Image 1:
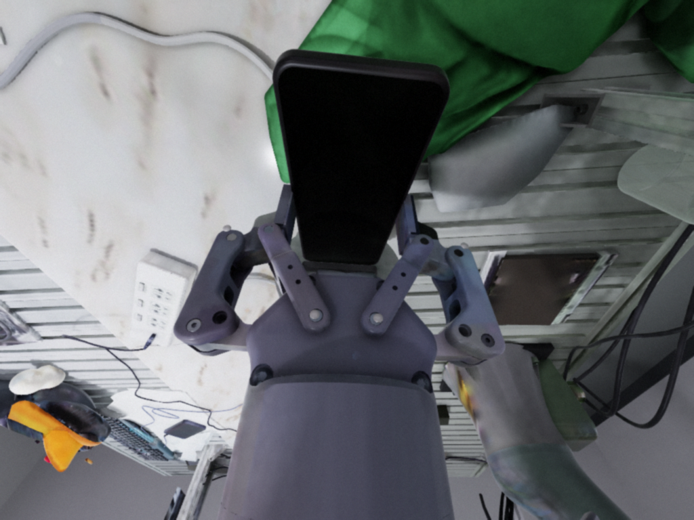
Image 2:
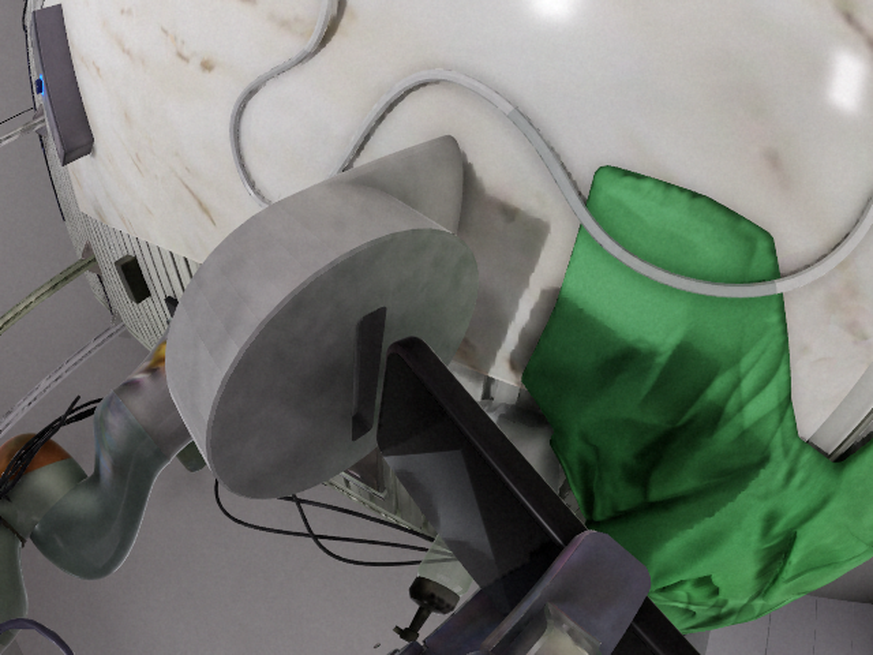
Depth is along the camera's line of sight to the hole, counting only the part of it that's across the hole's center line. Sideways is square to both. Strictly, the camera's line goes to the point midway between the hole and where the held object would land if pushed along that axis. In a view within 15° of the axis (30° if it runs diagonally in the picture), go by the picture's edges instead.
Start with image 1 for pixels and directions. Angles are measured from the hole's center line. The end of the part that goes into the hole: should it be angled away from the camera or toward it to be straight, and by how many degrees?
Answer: Toward the camera, 10°

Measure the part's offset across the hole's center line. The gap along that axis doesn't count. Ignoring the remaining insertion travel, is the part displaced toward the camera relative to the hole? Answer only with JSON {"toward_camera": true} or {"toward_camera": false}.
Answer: {"toward_camera": false}

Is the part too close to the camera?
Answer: No.
